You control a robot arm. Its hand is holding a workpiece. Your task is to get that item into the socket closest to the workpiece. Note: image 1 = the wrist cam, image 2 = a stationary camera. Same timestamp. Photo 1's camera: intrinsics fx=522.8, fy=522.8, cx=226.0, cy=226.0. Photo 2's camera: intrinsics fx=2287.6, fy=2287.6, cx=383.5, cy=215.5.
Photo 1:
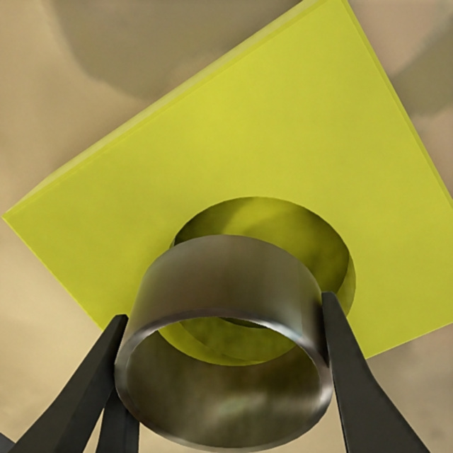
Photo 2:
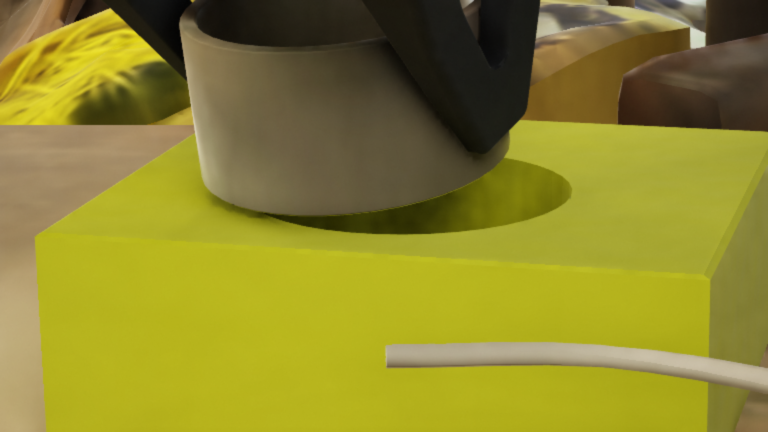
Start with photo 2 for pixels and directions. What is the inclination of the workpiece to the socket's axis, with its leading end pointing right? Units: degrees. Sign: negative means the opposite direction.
+5

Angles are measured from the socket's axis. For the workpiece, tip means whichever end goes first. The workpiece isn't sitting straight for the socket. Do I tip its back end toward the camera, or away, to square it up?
Away

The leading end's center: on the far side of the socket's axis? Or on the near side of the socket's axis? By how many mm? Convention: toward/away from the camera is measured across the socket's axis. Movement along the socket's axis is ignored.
2.5 mm to the far side

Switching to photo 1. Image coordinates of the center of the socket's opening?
(257, 285)

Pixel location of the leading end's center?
(229, 309)

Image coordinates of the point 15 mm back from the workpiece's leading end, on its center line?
(226, 347)

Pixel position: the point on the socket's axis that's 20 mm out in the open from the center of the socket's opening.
(254, 325)

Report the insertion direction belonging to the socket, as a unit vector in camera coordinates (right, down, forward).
[0.10, -0.43, 0.90]

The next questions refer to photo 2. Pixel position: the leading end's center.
(355, 157)

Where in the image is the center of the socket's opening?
(408, 189)

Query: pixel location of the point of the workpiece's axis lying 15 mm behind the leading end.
(346, 78)

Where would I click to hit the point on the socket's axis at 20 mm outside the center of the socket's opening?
(407, 80)

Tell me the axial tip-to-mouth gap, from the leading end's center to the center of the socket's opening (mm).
5.5

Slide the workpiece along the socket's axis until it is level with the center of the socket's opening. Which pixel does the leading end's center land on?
(356, 187)

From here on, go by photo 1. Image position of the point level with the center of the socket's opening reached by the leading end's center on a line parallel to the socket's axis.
(231, 299)

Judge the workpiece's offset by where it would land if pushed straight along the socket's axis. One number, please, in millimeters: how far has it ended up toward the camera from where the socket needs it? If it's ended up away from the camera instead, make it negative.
-6.3 mm

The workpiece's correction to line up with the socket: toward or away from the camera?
Toward
